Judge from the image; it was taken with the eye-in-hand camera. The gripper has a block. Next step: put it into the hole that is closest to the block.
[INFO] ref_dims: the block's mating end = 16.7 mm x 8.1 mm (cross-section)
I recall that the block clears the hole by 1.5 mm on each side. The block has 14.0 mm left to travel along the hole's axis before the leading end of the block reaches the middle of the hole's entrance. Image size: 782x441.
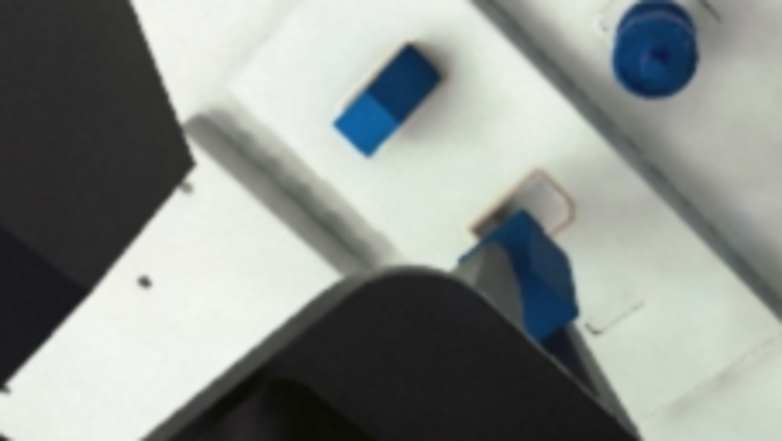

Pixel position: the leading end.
(504, 247)
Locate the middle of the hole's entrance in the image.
(523, 222)
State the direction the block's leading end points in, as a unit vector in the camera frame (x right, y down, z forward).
[0.02, -0.45, 0.89]
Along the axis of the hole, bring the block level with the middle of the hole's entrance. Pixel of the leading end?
(514, 214)
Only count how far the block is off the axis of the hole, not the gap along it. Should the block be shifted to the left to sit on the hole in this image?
No
